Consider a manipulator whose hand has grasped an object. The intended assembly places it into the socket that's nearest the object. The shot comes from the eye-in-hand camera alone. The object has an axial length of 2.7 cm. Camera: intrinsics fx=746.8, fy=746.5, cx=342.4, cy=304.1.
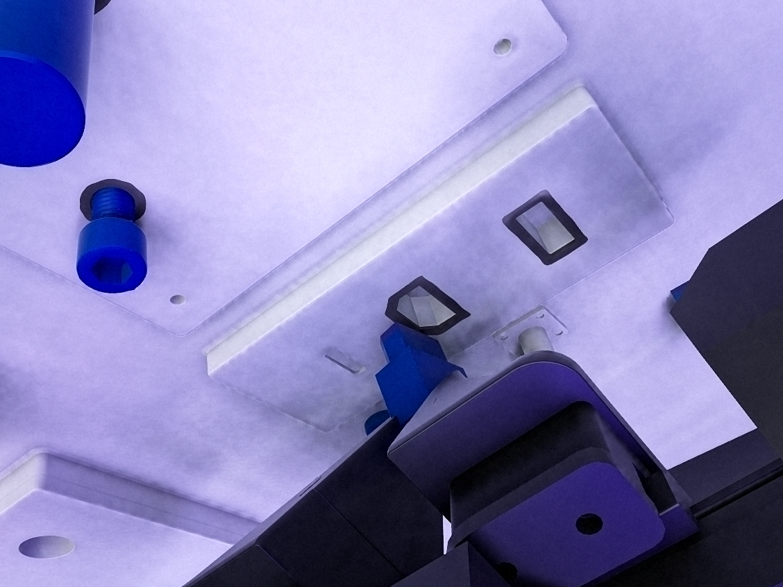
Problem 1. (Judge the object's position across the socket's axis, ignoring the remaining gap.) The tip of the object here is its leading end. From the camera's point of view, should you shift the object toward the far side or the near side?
The near side

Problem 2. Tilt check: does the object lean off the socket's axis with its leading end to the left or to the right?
left

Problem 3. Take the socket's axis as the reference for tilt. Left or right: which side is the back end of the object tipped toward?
Right

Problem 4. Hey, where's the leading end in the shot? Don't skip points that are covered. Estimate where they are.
(407, 340)

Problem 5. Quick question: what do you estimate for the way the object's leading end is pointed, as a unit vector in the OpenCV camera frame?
[-0.26, -0.71, 0.66]

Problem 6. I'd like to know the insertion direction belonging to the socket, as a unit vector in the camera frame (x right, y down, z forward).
[-0.18, -0.74, 0.65]

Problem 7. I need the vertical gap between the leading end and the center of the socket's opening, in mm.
6.1 mm

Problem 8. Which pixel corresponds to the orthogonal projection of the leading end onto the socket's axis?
(430, 329)

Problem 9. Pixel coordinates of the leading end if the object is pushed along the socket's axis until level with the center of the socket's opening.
(401, 322)
